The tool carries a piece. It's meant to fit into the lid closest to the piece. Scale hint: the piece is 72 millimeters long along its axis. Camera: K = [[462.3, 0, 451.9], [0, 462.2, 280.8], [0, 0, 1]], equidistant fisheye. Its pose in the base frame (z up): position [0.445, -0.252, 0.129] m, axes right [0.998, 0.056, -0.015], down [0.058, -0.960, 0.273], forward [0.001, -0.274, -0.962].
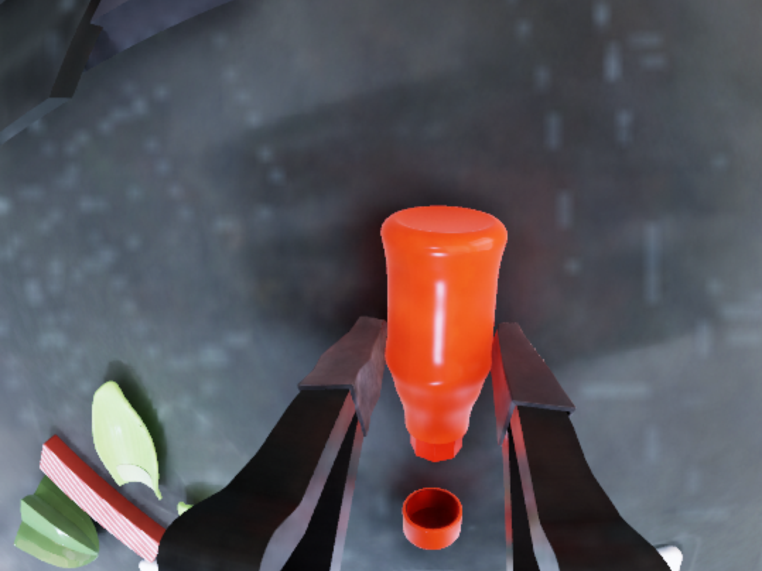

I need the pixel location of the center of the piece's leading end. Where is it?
(436, 444)
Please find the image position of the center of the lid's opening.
(432, 508)
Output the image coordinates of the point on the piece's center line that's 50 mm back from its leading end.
(441, 299)
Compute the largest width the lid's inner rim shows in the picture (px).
51 px
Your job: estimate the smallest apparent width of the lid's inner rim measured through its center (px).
38 px
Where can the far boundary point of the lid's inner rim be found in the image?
(433, 489)
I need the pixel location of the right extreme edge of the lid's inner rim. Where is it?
(458, 509)
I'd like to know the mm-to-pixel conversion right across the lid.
3.0
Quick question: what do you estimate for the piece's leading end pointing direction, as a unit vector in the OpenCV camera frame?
[-0.05, 0.92, 0.39]
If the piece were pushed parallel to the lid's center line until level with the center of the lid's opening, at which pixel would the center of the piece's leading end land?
(433, 497)
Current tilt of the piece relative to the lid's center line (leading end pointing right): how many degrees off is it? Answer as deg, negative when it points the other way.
0
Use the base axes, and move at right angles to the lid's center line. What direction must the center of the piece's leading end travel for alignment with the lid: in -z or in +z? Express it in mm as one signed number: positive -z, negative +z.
-4.9
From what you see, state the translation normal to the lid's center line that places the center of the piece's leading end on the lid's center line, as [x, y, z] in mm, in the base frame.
[-0.2, -0.6, 4.9]
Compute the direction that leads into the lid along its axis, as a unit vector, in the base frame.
[0.00, -0.99, -0.12]
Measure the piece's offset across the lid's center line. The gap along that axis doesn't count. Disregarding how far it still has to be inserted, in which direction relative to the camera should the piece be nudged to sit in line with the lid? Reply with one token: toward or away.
toward
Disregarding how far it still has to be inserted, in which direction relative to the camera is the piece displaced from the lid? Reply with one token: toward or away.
away
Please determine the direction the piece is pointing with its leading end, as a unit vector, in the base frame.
[0.01, -0.99, -0.13]
